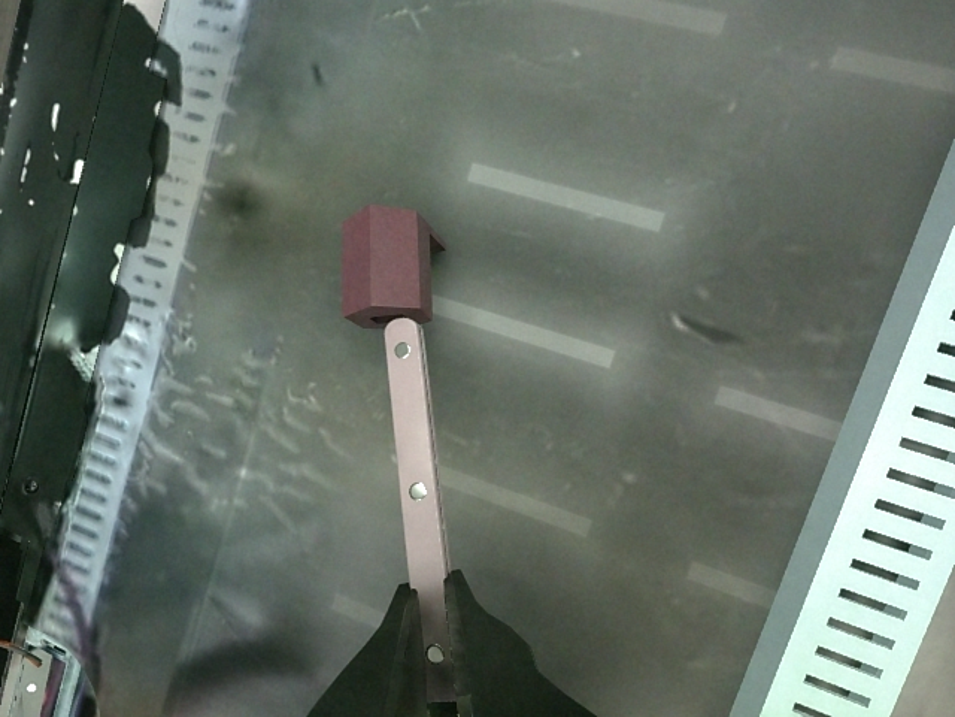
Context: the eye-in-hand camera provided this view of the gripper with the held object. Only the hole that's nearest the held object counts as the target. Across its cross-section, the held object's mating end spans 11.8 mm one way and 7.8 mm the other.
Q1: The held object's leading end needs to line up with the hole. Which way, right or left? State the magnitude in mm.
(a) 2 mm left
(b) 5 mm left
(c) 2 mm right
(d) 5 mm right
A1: b
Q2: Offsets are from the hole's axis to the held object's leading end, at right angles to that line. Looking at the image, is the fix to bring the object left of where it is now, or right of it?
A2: The fix is to bring it left.
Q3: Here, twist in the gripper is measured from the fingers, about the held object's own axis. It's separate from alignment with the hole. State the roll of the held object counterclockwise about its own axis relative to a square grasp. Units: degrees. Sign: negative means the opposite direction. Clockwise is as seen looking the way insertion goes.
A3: 15
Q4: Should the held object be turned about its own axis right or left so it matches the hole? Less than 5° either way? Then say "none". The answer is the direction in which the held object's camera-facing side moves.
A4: none
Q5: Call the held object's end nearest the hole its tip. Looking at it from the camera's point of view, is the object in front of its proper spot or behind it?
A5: front
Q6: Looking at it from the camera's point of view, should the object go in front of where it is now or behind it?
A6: behind
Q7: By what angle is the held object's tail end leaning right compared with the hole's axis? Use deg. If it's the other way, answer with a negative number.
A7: 4
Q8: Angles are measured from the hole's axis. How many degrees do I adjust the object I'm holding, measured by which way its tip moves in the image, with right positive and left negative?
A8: 4°
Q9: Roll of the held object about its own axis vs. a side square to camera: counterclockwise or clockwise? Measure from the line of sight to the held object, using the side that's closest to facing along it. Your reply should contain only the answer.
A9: Counterclockwise
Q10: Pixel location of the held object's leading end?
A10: [402, 320]
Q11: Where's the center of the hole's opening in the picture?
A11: [389, 319]
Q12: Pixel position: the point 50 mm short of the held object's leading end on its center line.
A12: [418, 468]
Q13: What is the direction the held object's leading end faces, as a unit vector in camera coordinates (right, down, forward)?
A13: [-0.14, -0.97, 0.19]
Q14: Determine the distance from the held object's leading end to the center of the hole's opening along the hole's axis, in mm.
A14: 3 mm
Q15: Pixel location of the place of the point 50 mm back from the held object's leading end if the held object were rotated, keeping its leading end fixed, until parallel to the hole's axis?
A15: [407, 469]
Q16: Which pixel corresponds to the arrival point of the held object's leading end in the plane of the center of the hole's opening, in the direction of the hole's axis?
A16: [402, 312]
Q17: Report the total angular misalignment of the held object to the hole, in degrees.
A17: 4°
